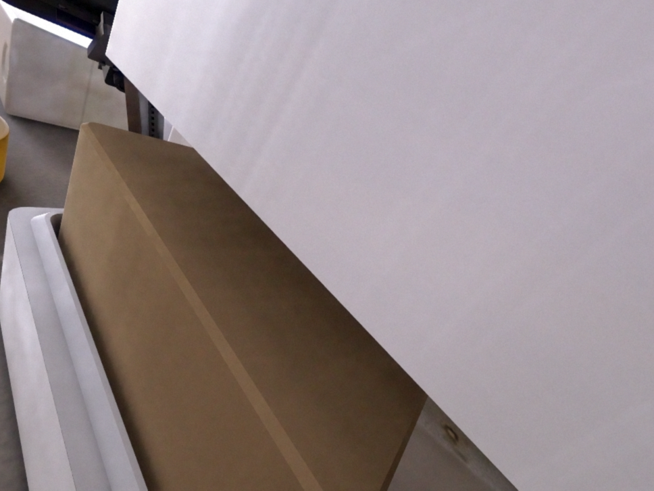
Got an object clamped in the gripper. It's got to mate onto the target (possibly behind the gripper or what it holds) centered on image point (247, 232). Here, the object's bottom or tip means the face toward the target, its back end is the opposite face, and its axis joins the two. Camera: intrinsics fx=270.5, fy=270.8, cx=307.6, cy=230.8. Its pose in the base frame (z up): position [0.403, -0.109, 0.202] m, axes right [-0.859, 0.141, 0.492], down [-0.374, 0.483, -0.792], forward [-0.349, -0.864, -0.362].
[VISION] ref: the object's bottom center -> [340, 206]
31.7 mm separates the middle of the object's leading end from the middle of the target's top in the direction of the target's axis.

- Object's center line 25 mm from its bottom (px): [374, 154]
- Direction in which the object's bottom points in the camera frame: [-0.51, 0.79, 0.34]
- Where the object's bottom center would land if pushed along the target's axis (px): [304, 261]
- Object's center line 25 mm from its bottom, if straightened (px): [373, 154]
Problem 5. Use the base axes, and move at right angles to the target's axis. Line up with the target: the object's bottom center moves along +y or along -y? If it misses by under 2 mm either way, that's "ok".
-y
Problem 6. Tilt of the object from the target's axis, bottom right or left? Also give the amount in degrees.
1° left
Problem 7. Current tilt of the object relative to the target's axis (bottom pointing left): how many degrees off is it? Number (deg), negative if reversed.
1
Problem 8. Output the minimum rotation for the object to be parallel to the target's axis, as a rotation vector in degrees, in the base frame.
[-1, 1, 0]
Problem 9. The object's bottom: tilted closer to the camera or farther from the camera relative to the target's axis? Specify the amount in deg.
1° closer
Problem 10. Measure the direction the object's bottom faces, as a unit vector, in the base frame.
[0.02, 0.01, -1.00]
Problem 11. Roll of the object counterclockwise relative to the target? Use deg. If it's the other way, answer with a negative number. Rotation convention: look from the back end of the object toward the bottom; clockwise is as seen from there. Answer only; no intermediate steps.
0
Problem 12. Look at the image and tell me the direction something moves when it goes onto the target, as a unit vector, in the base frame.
[0.00, 0.00, -1.00]
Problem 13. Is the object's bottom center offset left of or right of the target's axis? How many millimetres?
29.5 mm right
